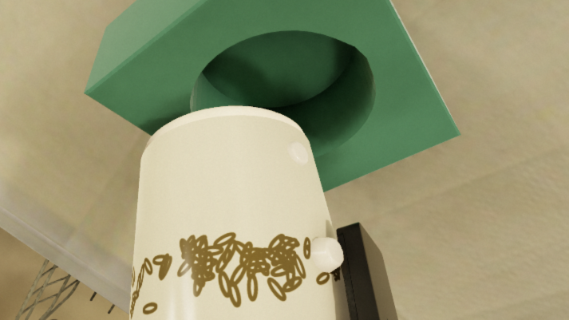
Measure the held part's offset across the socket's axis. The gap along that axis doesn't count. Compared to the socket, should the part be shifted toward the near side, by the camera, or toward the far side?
Toward the near side, 13 mm.

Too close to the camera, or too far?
Too far.

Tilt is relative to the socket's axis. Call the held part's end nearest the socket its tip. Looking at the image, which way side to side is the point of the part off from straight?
Left

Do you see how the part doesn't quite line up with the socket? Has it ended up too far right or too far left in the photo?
It's ended up too far left.

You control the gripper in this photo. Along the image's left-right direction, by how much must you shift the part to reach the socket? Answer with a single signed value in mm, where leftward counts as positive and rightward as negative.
-22 mm

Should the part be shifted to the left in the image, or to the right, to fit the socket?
It should be shifted to the right.

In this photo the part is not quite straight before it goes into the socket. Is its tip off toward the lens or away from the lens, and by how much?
Toward the lens, 10°
